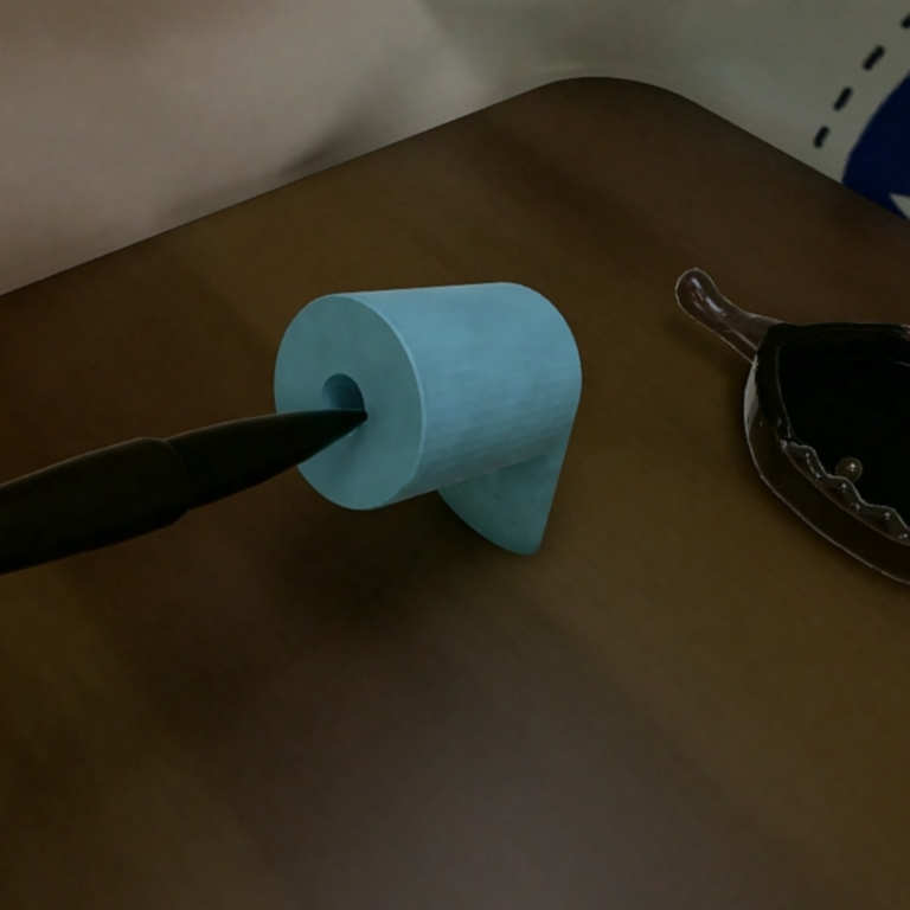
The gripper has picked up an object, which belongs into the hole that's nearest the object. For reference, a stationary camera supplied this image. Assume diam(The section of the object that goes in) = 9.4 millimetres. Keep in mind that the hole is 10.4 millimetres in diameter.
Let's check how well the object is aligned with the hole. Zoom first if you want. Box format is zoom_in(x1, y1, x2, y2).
zoom_in(180, 260, 450, 530)
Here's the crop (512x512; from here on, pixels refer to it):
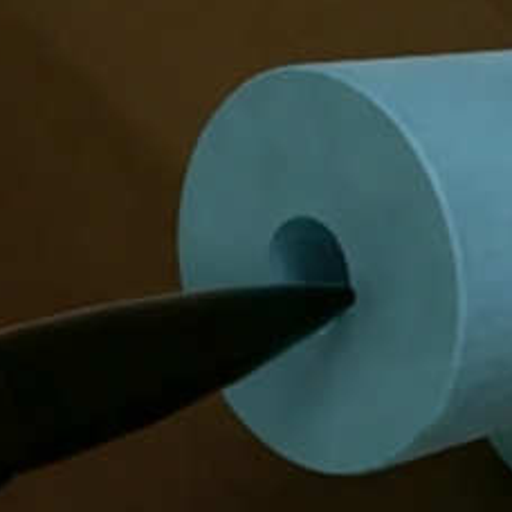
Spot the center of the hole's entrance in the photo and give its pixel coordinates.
(307, 275)
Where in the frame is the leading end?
(351, 294)
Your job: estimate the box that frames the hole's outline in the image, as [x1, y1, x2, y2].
[267, 216, 349, 334]
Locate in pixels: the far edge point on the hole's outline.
(269, 283)
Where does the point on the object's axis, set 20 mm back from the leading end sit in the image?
(173, 351)
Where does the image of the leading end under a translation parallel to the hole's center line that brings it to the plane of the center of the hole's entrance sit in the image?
(355, 293)
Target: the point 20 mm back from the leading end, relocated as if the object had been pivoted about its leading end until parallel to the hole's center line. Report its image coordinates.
(161, 334)
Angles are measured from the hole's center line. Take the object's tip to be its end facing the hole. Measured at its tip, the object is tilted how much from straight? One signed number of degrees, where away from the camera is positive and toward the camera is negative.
+3°
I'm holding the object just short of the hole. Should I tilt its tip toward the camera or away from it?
Toward the camera.
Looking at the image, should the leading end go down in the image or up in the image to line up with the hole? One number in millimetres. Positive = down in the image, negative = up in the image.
-2.3
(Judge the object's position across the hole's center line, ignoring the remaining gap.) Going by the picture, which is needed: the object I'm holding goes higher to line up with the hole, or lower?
higher
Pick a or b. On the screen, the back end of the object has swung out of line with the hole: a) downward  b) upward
a
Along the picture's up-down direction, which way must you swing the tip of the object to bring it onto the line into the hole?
Downward
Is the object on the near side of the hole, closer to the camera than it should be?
Yes
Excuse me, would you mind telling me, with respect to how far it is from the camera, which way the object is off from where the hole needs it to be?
Too near the camera
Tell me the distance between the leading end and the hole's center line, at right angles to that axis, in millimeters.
5.9
